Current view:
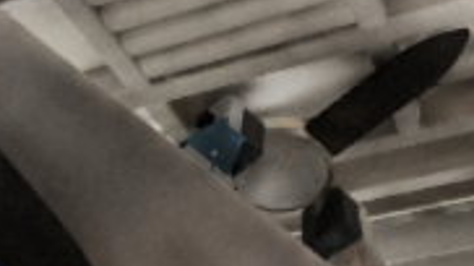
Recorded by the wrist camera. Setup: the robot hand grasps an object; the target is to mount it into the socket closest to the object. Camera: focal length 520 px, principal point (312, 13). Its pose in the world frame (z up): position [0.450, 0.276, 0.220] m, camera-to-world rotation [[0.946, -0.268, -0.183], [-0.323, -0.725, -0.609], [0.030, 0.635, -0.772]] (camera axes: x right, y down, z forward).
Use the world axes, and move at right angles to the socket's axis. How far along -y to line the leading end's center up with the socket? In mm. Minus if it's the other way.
-4.9
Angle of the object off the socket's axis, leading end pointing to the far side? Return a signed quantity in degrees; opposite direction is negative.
+15
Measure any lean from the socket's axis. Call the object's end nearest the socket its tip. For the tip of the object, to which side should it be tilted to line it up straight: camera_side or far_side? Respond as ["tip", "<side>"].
["tip", "camera_side"]
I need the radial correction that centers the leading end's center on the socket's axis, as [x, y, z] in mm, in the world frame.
[4.2, 4.9, 0.0]
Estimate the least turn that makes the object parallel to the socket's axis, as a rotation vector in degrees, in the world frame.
[14, -6, 0]
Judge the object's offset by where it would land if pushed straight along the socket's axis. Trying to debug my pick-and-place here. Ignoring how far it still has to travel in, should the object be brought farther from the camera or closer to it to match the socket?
Closer
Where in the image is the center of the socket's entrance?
(287, 118)
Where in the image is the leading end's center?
(280, 157)
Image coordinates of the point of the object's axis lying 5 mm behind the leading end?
(280, 167)
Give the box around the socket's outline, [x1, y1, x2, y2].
[164, 48, 400, 175]
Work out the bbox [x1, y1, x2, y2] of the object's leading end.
[229, 115, 331, 196]
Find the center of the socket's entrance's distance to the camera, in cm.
18.1 cm
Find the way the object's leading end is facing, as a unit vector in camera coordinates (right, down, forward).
[-0.05, -0.41, 0.91]
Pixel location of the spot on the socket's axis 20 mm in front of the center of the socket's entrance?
(286, 169)
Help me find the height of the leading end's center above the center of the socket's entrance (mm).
11.1 mm
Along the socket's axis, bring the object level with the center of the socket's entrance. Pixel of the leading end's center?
(280, 130)
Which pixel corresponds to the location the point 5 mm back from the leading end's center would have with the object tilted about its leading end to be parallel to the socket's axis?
(280, 170)
